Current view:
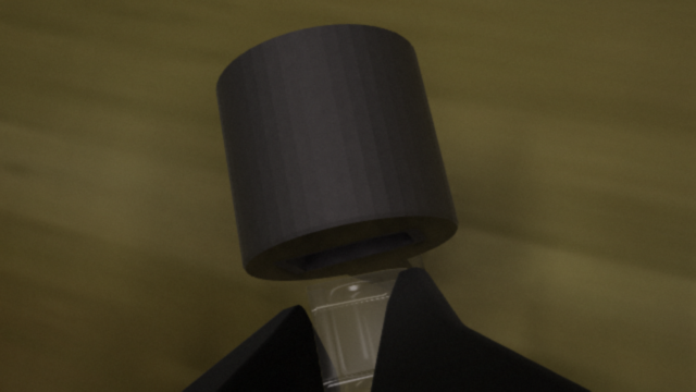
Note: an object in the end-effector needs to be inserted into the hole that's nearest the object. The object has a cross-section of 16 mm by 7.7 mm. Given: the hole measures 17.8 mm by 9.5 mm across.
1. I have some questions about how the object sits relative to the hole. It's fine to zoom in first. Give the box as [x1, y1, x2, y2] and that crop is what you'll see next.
[240, 162, 470, 392]
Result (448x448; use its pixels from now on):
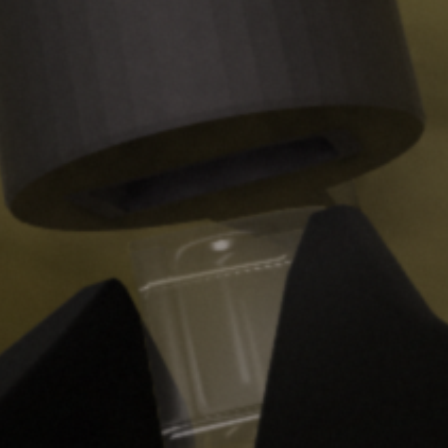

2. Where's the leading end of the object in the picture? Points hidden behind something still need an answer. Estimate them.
(230, 235)

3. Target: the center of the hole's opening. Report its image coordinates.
(218, 174)

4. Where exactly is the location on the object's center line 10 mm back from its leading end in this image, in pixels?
(258, 355)

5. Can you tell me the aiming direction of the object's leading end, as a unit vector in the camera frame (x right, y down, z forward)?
[-0.19, -0.81, 0.55]

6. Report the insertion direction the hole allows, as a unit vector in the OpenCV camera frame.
[-0.19, -0.93, 0.30]

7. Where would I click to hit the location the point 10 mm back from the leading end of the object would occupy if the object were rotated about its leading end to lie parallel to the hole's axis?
(257, 365)

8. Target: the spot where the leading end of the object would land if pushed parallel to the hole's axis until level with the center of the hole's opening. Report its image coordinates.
(220, 185)

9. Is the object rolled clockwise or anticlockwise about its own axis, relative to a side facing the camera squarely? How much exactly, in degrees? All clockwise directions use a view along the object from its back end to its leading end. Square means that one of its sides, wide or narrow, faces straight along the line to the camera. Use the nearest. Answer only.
Clockwise, 2 degrees

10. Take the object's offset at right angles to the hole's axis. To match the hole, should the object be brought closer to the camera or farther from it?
Closer

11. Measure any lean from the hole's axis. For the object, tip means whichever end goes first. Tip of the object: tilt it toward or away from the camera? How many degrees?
Toward, 16°

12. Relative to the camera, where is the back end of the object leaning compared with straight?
Toward the camera

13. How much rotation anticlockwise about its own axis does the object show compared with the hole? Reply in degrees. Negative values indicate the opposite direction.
-14

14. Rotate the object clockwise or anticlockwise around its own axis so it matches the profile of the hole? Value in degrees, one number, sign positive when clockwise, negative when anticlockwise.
-14

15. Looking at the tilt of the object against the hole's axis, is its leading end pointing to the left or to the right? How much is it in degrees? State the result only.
Left, 1 degree

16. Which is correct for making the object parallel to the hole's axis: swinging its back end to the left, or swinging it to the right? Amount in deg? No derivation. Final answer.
Left, 1 degree
